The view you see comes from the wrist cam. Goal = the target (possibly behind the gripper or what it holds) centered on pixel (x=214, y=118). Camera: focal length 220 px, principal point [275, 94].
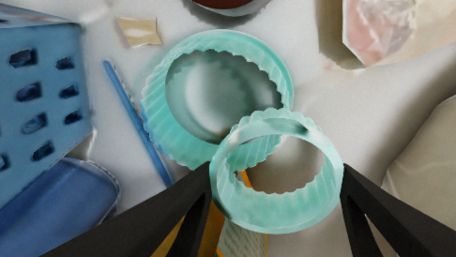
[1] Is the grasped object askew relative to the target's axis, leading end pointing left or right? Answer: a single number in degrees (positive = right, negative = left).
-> 0
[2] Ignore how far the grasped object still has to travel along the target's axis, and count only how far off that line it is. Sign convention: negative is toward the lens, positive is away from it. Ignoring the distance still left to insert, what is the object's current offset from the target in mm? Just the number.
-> 15.4
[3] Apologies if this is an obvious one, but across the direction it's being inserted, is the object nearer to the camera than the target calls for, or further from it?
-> further
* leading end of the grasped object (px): [275, 155]
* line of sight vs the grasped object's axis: 37 deg
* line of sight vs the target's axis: 32 deg
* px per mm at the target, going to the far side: 1.6
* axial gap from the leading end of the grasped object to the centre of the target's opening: 1.6 mm
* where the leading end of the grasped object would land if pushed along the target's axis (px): [275, 153]
